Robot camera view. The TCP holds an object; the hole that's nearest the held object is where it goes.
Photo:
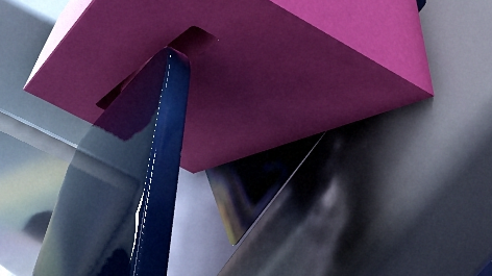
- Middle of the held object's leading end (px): (126, 99)
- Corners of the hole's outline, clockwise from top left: (92, 104), (192, 24), (221, 39), (113, 114)
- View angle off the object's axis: 53 deg
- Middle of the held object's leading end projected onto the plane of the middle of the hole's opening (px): (133, 78)

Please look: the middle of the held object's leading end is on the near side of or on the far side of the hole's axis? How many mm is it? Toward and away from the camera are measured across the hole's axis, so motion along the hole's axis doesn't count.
Far side, 3.2 mm

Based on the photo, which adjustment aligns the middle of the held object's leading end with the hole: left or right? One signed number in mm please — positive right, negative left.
4.5

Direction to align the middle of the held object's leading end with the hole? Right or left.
Right

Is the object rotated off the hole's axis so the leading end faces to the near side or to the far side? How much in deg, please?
Far side, 12 deg

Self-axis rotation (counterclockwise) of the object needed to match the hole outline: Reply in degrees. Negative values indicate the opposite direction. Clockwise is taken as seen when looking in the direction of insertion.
-1

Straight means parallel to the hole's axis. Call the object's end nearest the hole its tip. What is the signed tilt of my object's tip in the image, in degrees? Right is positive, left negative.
-3°

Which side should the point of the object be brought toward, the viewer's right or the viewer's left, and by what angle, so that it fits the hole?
The viewer's right, 3°
